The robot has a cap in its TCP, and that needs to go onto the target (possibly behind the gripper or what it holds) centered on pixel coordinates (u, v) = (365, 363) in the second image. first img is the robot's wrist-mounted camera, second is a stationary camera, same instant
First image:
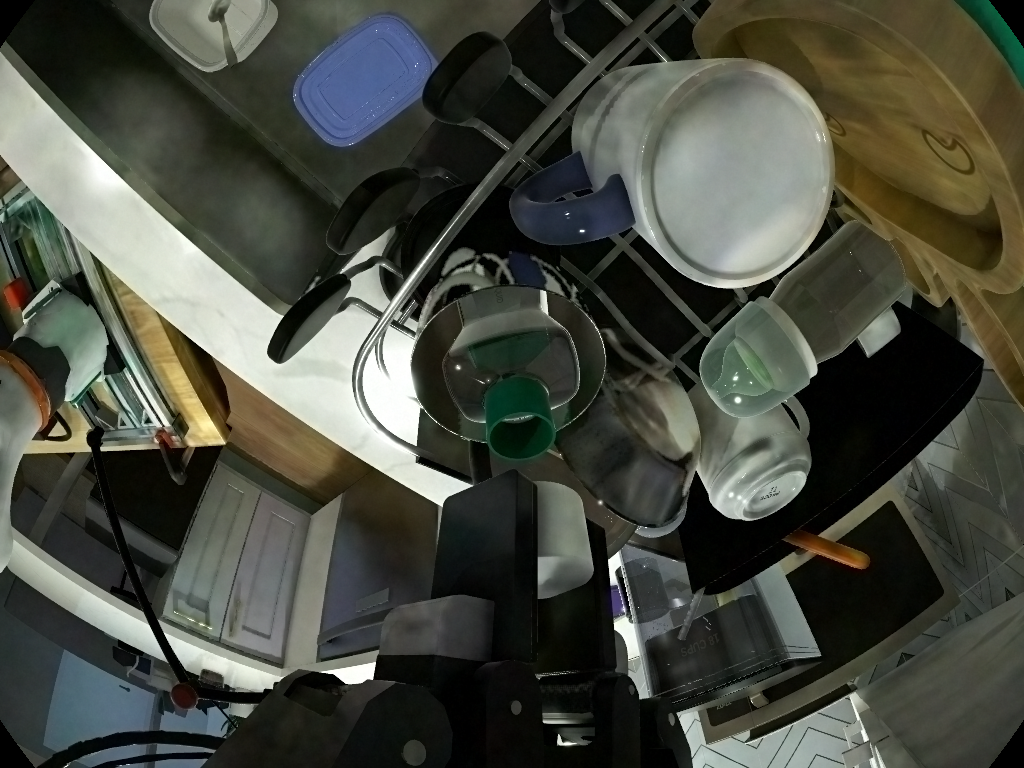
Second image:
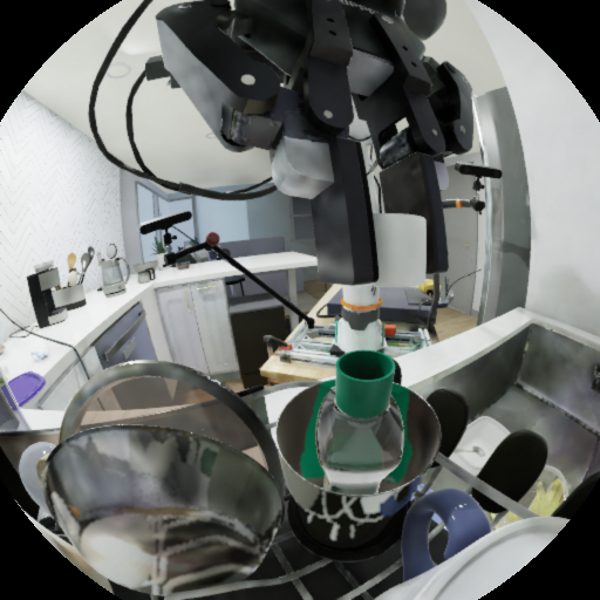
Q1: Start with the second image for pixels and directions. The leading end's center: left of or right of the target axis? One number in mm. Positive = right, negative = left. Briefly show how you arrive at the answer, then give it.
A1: Leading end at [386, 279], target at [365, 363]
Gap along the axis ≈ 28.8 mm
Pushed straight on, it lands at [380, 364]
Its miss has a component of 14.9 px right
Scale that way ≈ 2.94 px/mm
Offset = 14.9 / 2.94 = 5.1 mm
=> +5.1
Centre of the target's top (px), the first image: [521, 437]
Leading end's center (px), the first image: [533, 510]
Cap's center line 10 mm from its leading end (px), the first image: [536, 547]
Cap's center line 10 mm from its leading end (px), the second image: [386, 245]
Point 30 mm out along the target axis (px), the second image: [368, 275]
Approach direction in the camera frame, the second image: [0.06, 0.96, 0.29]
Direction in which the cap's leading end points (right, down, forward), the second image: [0.04, 0.97, 0.25]
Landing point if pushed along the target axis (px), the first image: [520, 425]
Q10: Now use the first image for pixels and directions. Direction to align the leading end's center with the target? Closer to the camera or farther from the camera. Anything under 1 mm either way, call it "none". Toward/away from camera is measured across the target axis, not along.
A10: Farther
